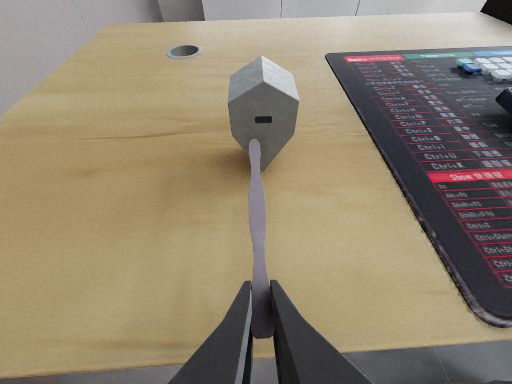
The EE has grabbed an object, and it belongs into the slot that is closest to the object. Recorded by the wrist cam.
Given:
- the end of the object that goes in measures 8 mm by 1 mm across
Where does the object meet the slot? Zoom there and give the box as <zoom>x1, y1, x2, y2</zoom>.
<zoom>190, 100, 290, 200</zoom>
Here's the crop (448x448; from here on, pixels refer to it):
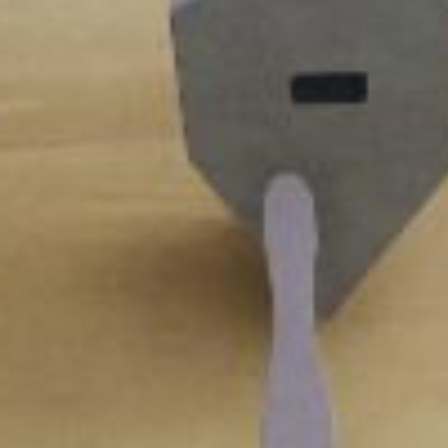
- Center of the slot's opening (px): [329, 88]
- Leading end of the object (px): [286, 174]
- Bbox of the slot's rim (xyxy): [290, 72, 368, 105]
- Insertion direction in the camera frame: [-0.02, -0.79, 0.61]
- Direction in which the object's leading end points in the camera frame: [-0.04, -0.80, 0.60]
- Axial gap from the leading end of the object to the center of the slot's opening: 17 mm
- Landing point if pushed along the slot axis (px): [284, 111]
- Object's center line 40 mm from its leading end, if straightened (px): [292, 365]
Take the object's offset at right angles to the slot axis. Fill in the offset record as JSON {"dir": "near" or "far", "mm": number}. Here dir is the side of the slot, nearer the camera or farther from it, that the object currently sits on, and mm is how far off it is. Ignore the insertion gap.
{"dir": "far", "mm": 4}
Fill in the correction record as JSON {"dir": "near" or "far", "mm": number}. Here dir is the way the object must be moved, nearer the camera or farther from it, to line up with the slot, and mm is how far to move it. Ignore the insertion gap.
{"dir": "near", "mm": 4}
